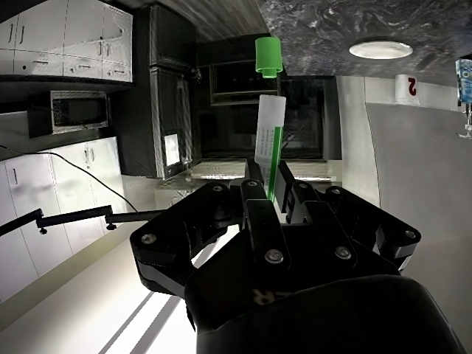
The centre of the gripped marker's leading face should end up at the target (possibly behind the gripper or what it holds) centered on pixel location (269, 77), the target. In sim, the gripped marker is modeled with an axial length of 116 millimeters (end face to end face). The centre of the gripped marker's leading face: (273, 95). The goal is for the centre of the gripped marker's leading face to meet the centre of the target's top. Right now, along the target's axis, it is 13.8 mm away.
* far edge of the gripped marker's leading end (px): (273, 95)
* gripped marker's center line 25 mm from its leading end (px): (269, 133)
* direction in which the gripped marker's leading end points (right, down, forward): [0.06, -0.93, -0.36]
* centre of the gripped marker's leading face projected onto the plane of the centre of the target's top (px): (272, 74)
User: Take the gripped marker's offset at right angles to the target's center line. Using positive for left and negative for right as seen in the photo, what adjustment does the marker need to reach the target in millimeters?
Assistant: +2 mm
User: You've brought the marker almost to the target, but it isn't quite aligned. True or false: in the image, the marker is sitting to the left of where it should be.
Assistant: False
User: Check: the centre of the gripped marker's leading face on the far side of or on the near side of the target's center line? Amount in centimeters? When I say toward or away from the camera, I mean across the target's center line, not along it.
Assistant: Unclear from this view: somewhere between 2.2 cm to the near side and 0.4 cm to the near side. A closer look or another angle would help.
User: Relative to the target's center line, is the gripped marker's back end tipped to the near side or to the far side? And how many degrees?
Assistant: far side, 6°
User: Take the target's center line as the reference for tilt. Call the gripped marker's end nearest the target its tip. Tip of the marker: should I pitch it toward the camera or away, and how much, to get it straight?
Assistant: Away, 6°
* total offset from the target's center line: 1.0 cm
